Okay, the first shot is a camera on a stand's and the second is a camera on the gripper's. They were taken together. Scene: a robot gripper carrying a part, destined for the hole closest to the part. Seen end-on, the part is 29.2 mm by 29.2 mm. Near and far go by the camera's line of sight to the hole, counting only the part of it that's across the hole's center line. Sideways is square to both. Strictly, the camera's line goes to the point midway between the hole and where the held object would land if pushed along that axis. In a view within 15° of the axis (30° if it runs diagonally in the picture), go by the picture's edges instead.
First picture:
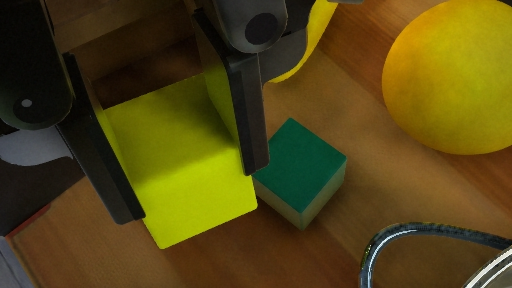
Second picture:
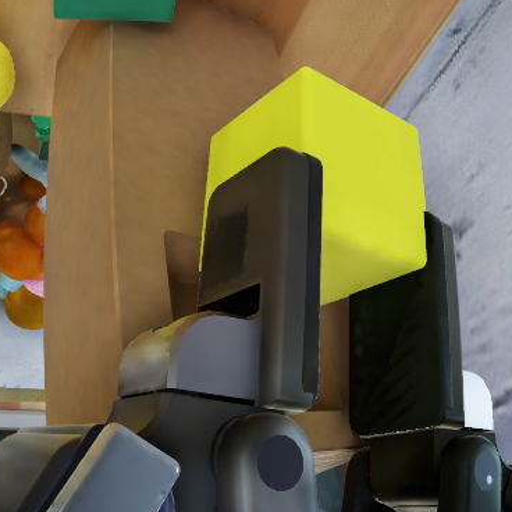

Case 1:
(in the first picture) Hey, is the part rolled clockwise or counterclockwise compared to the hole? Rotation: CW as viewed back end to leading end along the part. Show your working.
Across its leading end, its midline runs from [118, 144] to [214, 106]
Matched to the hole, that would run from [120, 146] to [213, 103]
So it's rolled about 5° clockwise
So: Clockwise
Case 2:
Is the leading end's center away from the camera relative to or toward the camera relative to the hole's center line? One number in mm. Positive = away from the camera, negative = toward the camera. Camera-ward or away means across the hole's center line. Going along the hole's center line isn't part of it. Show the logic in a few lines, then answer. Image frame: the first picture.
The first picture: leading end at [167, 125], hole at [146, 68]
The second picture: leading end at [265, 223], hole at [254, 323]
Let g be the gap along the axis, d the offset away from the first picture's camera, and s the offset to the right in the first picture
s ≈ -1.2 mm
In the first picture it looks 17.0 mm out along the axis: 0.79 g + 0.61 d = 17.0
In the second picture it looks -14.6 mm across the axis (down is positive): -0.8 d - 0.61 s = -14.6
Solving: g = 6.7 mm, d = 19.2 mm
So: +19.2
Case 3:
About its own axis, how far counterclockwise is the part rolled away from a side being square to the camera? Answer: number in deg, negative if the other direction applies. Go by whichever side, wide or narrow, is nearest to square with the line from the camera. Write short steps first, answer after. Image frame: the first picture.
Across its leading end, its midline runs from [118, 144] to [214, 106]
Square to the camera, that would run from [119, 144] to [214, 106]
So it's rolled about 1° clockwise
So: -1
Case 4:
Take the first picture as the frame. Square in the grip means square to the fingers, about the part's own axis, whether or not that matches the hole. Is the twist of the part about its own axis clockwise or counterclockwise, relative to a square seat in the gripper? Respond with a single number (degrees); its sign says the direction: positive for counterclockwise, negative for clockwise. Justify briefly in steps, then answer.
Across its leading end, its midline runs from [118, 144] to [214, 106]
Square in the fingers, that would run from [118, 143] to [214, 107]
So it's rolled about 1° counterclockwise
So: +1
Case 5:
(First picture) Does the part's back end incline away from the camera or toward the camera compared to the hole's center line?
Toward
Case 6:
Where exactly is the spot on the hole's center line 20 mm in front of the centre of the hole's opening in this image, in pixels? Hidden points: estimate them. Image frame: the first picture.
[174, 129]
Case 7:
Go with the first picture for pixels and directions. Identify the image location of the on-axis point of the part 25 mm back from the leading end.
[194, 189]
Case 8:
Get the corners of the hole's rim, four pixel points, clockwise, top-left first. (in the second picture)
[162, 228], [305, 258], [343, 410], [184, 409]
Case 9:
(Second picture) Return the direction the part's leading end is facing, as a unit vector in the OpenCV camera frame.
[-0.64, 0.38, 0.67]
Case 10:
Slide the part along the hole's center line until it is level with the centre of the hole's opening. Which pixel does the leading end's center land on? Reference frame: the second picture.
[247, 239]
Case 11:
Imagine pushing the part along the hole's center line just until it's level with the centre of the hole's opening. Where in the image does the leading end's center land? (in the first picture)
[159, 107]
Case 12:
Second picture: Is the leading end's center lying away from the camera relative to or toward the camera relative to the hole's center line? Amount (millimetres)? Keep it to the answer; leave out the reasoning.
Away, 13.8 mm
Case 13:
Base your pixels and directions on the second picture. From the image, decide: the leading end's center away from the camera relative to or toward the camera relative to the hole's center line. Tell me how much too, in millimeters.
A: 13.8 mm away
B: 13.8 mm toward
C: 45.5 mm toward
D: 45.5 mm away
A
